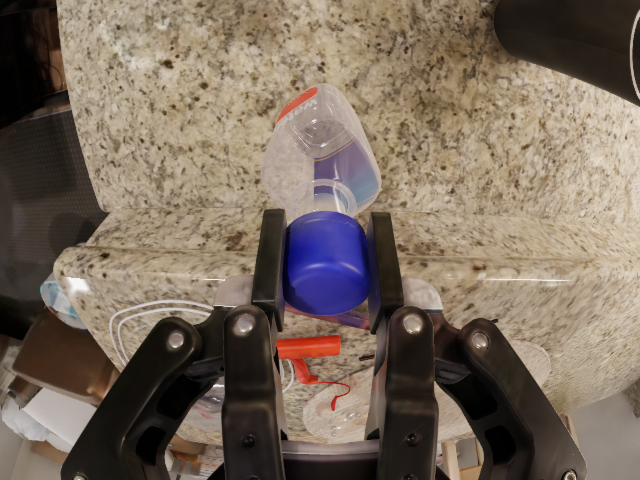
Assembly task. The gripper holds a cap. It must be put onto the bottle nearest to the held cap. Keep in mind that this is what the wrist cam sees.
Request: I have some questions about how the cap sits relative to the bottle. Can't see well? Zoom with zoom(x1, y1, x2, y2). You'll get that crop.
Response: zoom(200, 110, 410, 320)
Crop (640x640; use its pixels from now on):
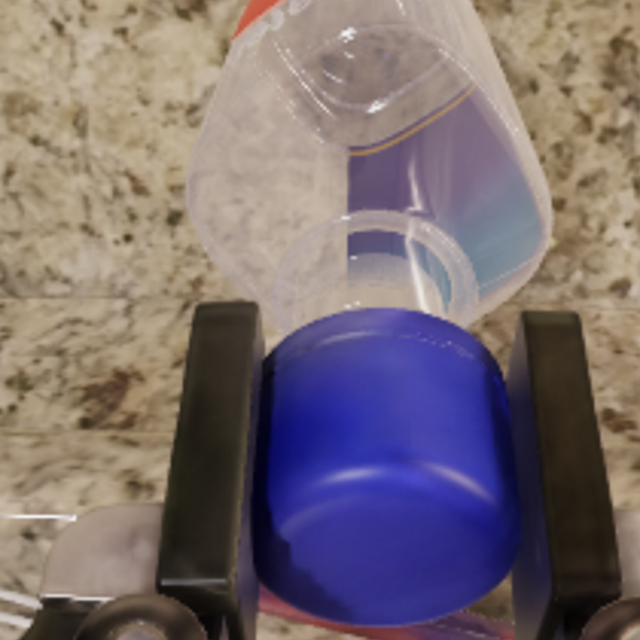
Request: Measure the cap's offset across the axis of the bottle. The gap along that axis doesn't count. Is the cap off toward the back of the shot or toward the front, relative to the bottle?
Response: Toward the front
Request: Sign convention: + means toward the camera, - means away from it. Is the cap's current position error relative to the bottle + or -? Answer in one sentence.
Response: The error is +.
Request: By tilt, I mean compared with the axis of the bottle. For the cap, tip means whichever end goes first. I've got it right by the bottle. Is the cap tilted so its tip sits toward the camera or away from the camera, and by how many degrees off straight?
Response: Tip toward the camera, 8°
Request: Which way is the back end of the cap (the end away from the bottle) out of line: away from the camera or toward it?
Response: Away from the camera
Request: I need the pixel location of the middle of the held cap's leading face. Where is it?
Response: [378, 403]
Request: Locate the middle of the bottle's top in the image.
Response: [376, 373]
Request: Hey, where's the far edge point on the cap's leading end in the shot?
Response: [380, 484]
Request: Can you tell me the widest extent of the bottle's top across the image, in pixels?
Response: 175 px
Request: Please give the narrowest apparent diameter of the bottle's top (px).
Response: 140 px
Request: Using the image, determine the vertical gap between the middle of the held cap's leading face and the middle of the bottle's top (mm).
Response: 21.6 mm
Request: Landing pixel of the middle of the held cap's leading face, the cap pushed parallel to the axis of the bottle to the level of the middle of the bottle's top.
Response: [376, 306]
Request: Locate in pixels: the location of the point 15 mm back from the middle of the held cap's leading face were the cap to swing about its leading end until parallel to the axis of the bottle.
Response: [381, 488]
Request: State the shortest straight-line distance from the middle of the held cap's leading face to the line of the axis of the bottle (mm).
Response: 11.5 mm
